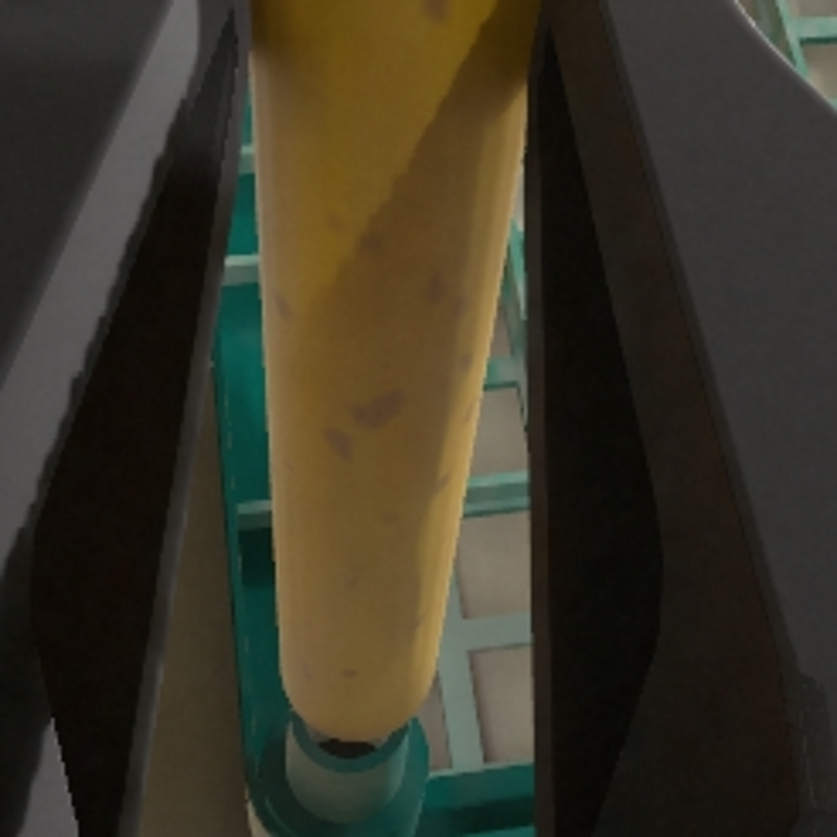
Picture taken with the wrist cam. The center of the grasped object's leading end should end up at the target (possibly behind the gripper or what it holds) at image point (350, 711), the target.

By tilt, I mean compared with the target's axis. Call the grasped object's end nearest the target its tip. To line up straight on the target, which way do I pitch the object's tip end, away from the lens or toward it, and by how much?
Toward the lens, 1.9°
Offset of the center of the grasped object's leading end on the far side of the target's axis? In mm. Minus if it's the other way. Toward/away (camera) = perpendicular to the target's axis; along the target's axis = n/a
5
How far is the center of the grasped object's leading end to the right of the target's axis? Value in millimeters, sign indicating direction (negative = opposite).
0
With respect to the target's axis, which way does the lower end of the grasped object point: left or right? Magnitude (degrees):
Right, 0.7°
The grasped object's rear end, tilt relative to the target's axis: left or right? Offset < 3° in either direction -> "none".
none
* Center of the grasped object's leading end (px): x=358, y=663
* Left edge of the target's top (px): x=289, y=706
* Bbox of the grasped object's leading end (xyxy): [280, 588, 434, 741]
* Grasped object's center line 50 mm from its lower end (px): x=366, y=521
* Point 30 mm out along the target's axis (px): x=358, y=630
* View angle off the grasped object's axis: 16.8°
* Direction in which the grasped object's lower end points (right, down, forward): [-0.10, 0.55, 0.83]
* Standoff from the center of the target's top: 5 mm
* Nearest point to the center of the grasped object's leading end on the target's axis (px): x=351, y=699
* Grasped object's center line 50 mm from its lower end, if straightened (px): x=374, y=507
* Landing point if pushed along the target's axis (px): x=356, y=675
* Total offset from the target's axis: 5 mm
